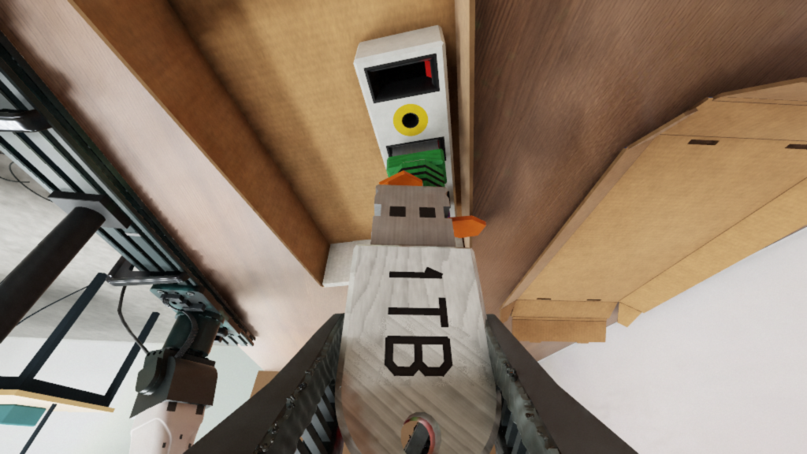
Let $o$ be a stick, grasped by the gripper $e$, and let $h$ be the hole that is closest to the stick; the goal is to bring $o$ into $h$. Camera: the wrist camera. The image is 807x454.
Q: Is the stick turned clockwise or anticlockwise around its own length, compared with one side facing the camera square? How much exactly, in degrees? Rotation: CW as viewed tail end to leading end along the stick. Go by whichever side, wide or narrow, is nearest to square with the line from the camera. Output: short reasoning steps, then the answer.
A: Across its leading end, its midline runs from (376, 192) to (444, 195)
Square to the camera, that would run from (376, 194) to (444, 192)
So it's rolled about 5° clockwise
So: 5 degrees clockwise
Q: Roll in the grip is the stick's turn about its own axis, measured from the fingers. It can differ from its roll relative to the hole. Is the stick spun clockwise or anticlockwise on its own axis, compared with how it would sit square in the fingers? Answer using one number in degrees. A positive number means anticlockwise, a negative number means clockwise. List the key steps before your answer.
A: Across its leading end, its midline runs from (376, 192) to (444, 195)
Square in the fingers, that would run from (377, 195) to (444, 191)
So it's rolled about 8° clockwise
So: -8
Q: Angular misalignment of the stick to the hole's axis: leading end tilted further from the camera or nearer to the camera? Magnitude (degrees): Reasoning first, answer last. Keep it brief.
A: If it were straight, the stick would be seen about 45° from end-on
It's seen about 44° from end-on
Its tail end leans 45 - 44 = 1° nearer to the camera, so its leading end points further from the camera
So: 1 degree further
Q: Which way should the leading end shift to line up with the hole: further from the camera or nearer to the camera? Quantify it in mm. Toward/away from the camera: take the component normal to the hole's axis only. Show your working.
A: Leading end at (410, 193), hole at (402, 79)
Gap along the axis ≈ 77.2 mm
Pushed straight in, it lands at (409, 111)
Its miss has a component of 31.7 px further from the camera
Scale that way ≈ 1.55 px/mm
Offset = 31.7 / 1.55 = 20.5 mm
So: 20.5 mm nearer
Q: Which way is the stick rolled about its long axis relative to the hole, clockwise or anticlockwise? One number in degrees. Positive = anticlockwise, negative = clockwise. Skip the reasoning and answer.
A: -14
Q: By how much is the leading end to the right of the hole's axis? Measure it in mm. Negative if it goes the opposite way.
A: 3.8
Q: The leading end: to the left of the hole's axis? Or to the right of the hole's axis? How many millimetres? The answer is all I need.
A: 3.8 mm right
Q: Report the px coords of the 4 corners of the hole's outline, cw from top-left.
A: (367, 70), (433, 57), (436, 88), (375, 100)
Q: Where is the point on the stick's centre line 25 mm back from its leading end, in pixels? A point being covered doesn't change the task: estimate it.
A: (411, 233)
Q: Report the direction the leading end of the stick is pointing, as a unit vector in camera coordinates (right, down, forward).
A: [0.00, -0.77, 0.63]
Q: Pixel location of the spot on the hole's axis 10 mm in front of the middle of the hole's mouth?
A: (402, 87)
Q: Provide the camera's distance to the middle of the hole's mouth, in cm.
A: 19.4 cm
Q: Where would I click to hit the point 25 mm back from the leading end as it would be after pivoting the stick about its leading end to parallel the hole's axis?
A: (411, 234)
